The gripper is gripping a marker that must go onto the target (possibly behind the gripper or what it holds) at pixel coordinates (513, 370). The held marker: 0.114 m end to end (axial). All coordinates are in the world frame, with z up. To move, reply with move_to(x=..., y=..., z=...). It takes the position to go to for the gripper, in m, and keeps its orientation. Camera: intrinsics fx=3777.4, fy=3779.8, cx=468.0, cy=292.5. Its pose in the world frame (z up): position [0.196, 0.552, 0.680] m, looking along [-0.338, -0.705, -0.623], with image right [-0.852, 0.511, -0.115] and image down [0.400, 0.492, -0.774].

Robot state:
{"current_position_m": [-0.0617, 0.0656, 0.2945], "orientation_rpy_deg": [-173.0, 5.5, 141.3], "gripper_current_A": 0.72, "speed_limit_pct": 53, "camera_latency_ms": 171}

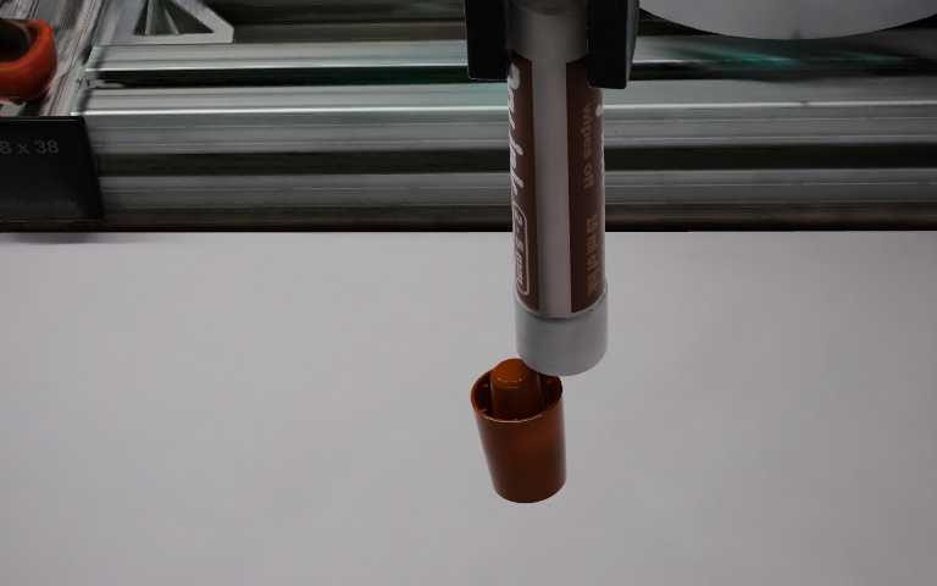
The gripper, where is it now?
[-0.0617, 0.0656, 0.2945]
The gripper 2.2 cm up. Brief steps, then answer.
Now at [-0.0617, 0.0656, 0.2945]
Move by [0.0000, 0.0000, 0.0220]
x: -0.0617 + 0.0000 = -0.0617
y: 0.0656 + 0.0000 = 0.0656
z: 0.2945 + 0.0220 = 0.3165
=> move_to(x=-0.0617, y=0.0656, z=0.3165)
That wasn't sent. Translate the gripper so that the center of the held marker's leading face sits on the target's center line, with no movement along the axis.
move_to(x=-0.0518, y=0.0630, z=0.2945)
